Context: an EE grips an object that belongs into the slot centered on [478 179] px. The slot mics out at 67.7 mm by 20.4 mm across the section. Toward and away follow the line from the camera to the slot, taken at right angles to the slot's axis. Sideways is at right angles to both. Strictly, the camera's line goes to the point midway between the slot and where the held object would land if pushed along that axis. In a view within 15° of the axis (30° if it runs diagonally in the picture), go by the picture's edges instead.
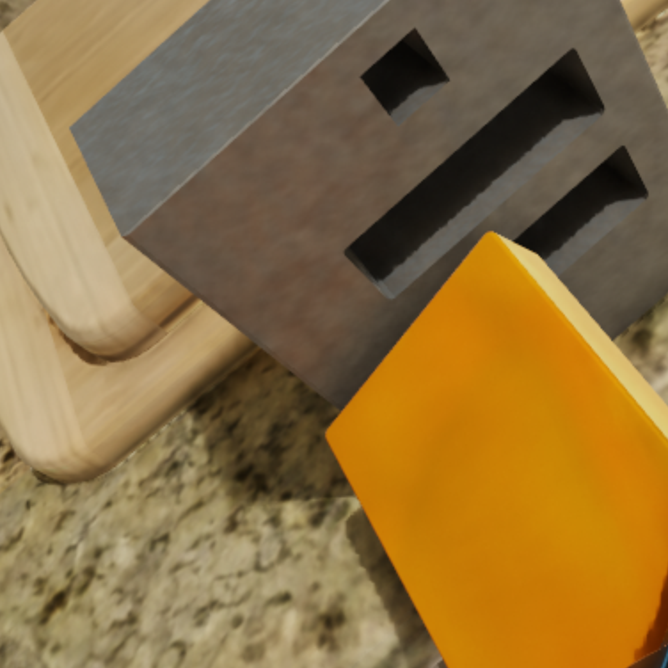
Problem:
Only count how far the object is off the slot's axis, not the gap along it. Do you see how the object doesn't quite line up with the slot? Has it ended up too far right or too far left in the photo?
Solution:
It's ended up too far left.
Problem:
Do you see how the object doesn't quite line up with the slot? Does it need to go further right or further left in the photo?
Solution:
It needs to go further right.
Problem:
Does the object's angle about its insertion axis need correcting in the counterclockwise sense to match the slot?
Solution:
No.
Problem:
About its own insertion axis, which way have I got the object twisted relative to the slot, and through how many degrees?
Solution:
Counterclockwise, through 18 degrees.
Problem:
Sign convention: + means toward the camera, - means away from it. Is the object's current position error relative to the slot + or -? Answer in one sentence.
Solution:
The error is -.
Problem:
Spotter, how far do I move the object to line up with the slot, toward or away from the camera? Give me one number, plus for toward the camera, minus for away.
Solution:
+20 mm
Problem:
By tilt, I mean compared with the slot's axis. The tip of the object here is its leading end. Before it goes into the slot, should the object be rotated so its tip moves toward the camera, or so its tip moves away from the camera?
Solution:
It should be rotated so its tip moves away from the camera.
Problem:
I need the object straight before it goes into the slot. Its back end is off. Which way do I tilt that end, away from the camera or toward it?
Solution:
Toward the camera.
